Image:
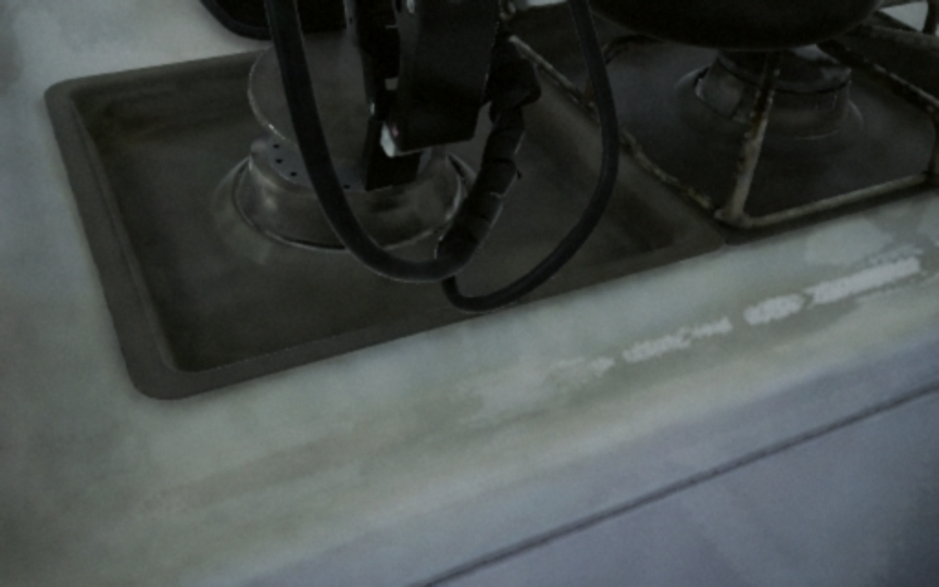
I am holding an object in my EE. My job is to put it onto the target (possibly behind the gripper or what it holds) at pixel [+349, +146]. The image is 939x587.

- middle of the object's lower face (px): [349, 99]
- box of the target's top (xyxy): [266, 107, 432, 192]
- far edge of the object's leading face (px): [350, 37]
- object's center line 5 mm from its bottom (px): [351, 90]
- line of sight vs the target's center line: 59 deg
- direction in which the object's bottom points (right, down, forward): [-0.21, 0.61, 0.76]
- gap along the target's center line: 15 mm
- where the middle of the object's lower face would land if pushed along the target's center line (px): [350, 130]
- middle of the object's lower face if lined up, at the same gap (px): [348, 115]

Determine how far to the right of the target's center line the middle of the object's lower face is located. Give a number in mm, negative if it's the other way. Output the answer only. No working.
+1

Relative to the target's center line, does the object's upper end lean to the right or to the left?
right

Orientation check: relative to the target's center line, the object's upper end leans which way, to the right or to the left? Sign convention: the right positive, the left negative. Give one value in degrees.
+8

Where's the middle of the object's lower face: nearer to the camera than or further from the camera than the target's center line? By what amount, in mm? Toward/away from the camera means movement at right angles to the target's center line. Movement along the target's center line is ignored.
further, 13 mm

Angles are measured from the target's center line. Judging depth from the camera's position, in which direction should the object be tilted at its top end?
Away from the camera's position
